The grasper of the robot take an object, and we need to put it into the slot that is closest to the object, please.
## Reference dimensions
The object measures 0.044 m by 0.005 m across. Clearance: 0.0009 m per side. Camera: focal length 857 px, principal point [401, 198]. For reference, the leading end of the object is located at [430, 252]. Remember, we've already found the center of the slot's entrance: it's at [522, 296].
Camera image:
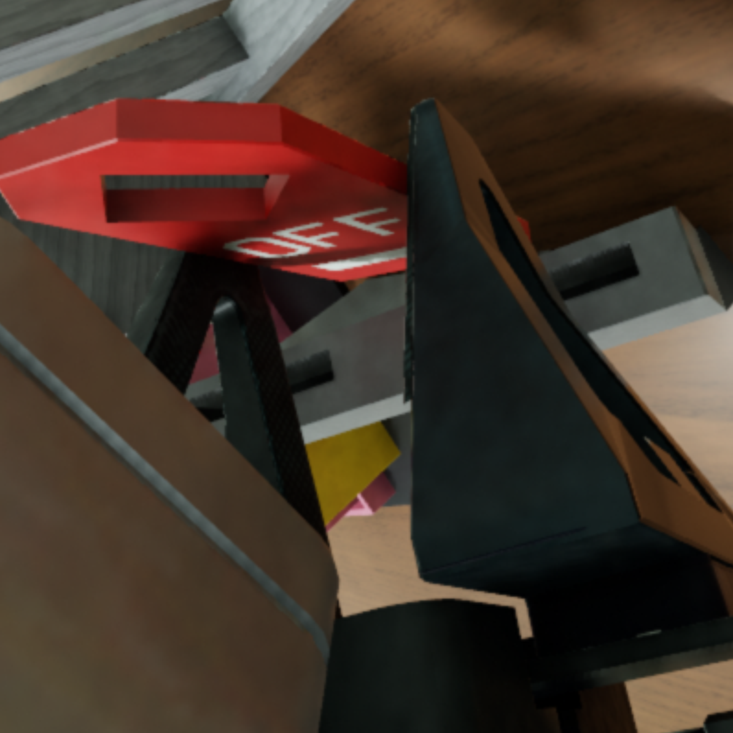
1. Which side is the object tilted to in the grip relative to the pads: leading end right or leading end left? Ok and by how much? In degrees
2 degrees right
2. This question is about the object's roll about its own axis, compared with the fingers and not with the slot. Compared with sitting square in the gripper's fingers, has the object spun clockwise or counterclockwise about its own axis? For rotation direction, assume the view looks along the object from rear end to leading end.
Clockwise
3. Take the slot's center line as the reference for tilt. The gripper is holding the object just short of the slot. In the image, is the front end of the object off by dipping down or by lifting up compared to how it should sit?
up
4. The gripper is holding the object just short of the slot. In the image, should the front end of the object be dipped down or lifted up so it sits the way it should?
down
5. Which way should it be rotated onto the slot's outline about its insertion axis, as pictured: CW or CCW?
CCW
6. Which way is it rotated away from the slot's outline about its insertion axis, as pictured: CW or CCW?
CW
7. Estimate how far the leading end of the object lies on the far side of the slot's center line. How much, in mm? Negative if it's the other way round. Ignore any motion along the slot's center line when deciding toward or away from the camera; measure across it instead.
21.3
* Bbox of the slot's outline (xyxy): [417, 240, 640, 348]
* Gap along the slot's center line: 2.7 mm
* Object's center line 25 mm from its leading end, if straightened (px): [370, 227]
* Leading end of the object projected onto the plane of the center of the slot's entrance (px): [435, 255]
